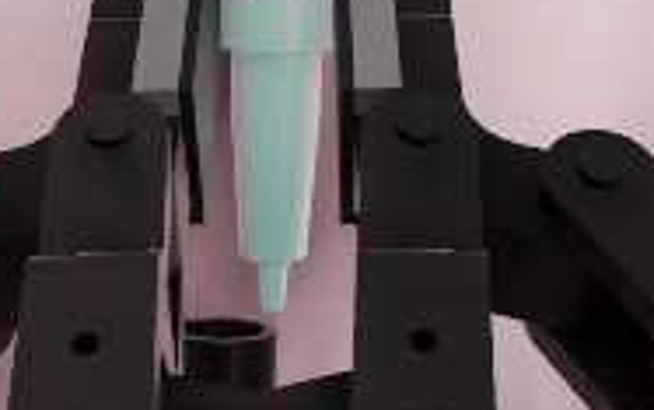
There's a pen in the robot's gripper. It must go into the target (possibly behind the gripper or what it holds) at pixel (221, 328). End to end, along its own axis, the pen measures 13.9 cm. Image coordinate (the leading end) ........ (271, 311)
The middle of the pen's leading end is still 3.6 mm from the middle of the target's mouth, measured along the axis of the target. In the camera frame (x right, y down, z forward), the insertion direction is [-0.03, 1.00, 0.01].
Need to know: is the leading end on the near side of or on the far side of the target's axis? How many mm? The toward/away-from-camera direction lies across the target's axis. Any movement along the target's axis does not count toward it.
Near side, 4.9 mm

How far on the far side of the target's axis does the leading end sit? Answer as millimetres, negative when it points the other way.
-4.9

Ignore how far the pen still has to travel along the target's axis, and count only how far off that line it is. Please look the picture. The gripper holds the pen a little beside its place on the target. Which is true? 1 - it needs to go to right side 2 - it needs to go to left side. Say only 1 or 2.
2

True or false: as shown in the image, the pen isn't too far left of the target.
True

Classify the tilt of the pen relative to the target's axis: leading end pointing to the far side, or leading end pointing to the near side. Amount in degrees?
Far side, 6°

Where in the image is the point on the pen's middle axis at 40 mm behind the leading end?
(277, 22)

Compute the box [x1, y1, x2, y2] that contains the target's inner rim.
[177, 319, 264, 338]

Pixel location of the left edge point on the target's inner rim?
(177, 327)

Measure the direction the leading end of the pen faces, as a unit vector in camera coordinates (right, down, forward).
[-0.02, 0.99, 0.11]

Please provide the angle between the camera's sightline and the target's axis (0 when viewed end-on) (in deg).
77°

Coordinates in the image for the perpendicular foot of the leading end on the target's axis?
(222, 303)

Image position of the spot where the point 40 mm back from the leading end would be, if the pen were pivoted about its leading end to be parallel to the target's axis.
(281, 20)

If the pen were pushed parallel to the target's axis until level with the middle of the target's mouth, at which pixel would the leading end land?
(271, 337)
